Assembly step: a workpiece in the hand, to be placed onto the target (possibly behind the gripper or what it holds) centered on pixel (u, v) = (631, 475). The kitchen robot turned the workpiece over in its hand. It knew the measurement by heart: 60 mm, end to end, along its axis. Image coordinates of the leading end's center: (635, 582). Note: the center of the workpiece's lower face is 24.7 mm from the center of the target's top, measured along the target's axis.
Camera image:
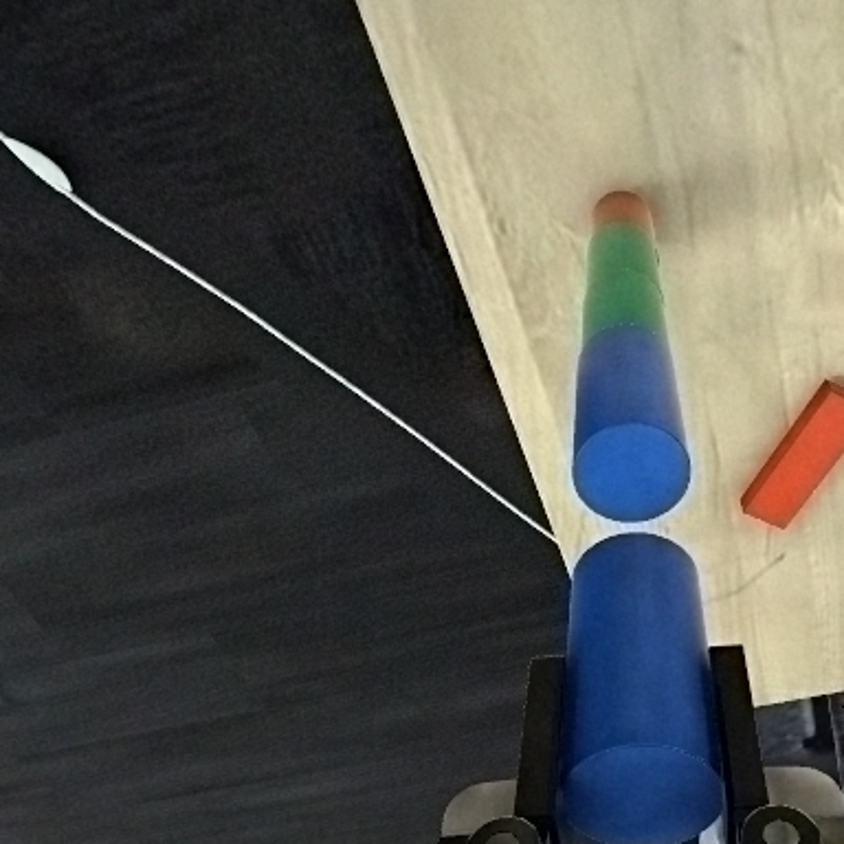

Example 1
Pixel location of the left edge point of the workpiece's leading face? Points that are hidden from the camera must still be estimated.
(572, 585)
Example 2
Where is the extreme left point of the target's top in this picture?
(571, 479)
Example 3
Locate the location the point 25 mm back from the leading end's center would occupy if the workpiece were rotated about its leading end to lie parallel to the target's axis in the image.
(639, 660)
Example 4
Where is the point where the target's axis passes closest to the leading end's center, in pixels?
(635, 536)
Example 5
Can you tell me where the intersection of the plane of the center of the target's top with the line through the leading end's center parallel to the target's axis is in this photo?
(631, 519)
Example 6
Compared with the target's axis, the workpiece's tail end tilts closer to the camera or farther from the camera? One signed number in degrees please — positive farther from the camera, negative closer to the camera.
-1
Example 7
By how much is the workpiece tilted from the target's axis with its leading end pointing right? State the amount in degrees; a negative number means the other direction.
1
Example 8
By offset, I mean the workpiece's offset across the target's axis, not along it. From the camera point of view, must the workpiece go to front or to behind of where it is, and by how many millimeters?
To front, 13.2 mm
